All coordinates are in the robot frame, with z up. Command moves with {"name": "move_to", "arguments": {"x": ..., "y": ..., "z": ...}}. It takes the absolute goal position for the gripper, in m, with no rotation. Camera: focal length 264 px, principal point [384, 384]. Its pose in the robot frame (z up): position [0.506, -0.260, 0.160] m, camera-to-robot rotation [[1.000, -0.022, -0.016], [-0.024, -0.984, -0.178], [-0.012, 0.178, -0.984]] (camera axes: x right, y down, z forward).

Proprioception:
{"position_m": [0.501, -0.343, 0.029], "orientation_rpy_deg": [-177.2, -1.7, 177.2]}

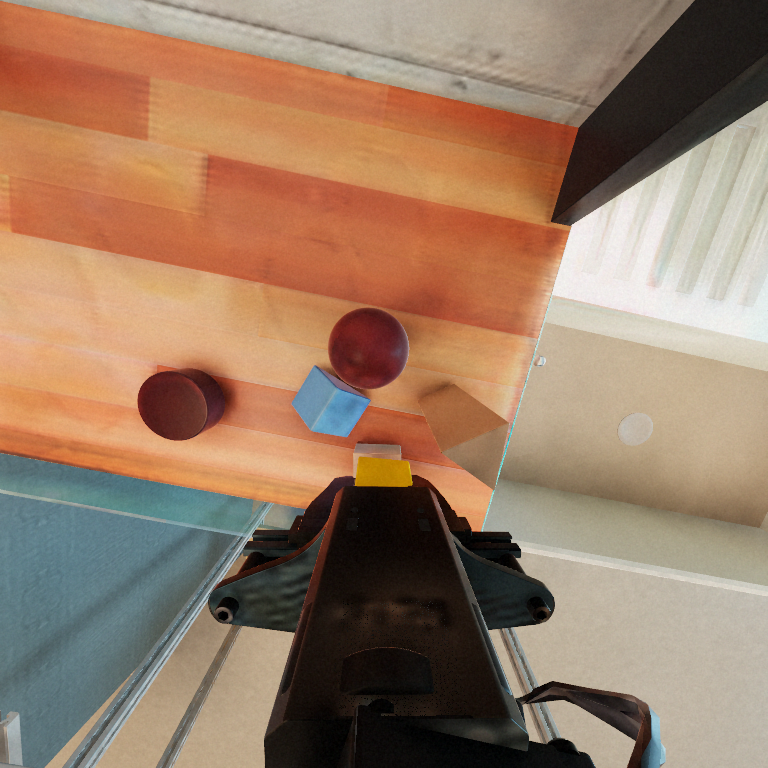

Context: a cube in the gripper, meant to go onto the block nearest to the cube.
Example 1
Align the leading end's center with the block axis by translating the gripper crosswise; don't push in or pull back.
{"name": "move_to", "arguments": {"x": 0.498, "y": -0.345, "z": 0.029}}
